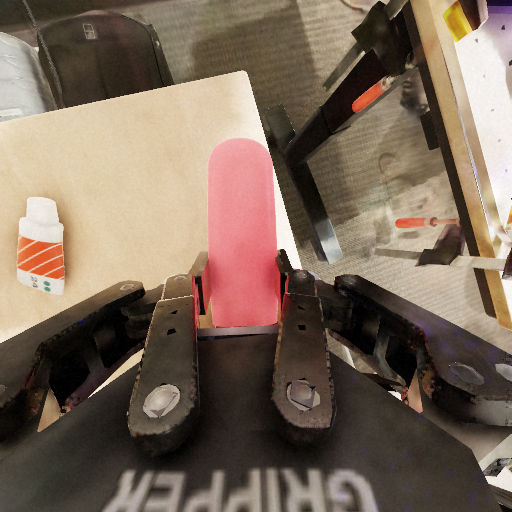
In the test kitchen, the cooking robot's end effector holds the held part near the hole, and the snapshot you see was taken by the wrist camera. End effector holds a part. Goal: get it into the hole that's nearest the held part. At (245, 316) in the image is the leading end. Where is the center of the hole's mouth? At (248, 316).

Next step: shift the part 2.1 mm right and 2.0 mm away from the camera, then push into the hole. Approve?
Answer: Not yet. Turn the part 8 degrees counterclockwise, as seen from its back end. Then make that move, and push it straight in.

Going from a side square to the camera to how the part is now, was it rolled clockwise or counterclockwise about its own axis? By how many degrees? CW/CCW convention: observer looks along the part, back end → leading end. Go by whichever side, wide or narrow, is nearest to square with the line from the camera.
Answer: clockwise, 1 degree
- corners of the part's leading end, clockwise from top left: (215, 308), (274, 306), (278, 325), (211, 327)
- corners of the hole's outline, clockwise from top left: (214, 309), (275, 302), (285, 323), (214, 332)
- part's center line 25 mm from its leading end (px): (244, 282)
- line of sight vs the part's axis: 54 degrees
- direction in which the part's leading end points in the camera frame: [0.01, 0.94, 0.34]
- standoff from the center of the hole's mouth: 1.3 mm
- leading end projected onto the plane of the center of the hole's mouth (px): (245, 318)
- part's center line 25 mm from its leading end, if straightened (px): (244, 283)
